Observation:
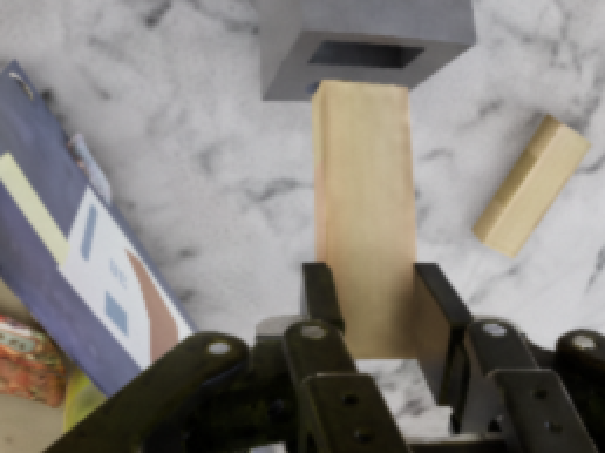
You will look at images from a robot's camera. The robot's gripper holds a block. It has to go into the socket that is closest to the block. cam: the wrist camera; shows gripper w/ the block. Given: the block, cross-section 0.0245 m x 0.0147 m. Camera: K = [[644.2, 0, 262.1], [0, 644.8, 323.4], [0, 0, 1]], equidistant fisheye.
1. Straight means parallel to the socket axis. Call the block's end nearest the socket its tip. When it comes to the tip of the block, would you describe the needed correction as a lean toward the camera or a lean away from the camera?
Toward
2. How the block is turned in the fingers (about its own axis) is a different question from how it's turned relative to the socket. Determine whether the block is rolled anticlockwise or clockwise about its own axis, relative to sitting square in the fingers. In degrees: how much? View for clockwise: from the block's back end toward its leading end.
Clockwise, 7°
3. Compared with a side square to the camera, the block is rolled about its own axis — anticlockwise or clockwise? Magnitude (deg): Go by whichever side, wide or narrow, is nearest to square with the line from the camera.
Clockwise, 17°
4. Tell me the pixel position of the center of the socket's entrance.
(365, 55)
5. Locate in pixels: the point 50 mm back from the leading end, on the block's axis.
(365, 268)
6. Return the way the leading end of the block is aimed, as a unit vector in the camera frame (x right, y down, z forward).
[-0.01, -1.00, 0.02]
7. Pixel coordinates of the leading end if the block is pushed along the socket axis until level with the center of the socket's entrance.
(356, 55)
